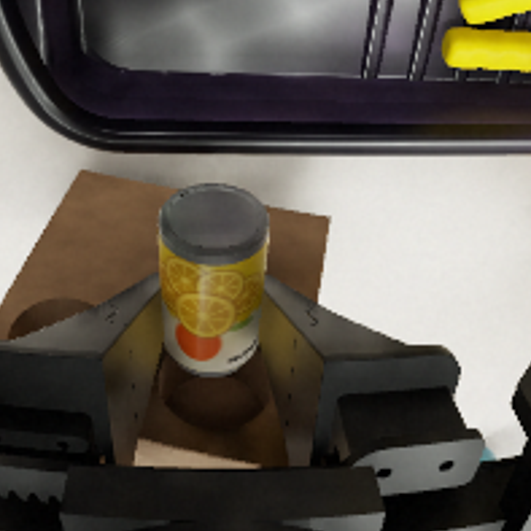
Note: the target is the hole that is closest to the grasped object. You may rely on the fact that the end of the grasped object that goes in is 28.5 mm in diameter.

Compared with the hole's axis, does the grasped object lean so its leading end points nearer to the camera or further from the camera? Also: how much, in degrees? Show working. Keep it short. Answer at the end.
If it were straight, the grasped object would be seen about 33° from end-on
It's seen about 38° from end-on
Its rear end leans 38 - 33 = 5° further from the camera, so its leading end points nearer to the camera
Final answer: Nearer, 5 deg

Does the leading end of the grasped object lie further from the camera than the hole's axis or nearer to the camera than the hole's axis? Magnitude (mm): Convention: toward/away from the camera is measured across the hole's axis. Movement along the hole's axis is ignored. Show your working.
Leading end at (210, 347), hole at (216, 379)
Gap along the axis ≈ 1.6 mm
Pushed straight in, it lands at (210, 350)
Its miss has a component of 29.0 px further from the camera
Scale that way ≈ 2.76 px/mm
Offset = 29.0 / 2.76 = 10.5 mm
Final answer: Further, 10.5 mm
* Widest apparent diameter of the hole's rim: 115 px
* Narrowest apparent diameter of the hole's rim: 96 px
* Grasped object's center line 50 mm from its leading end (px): (213, 224)
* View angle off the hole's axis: 30 deg
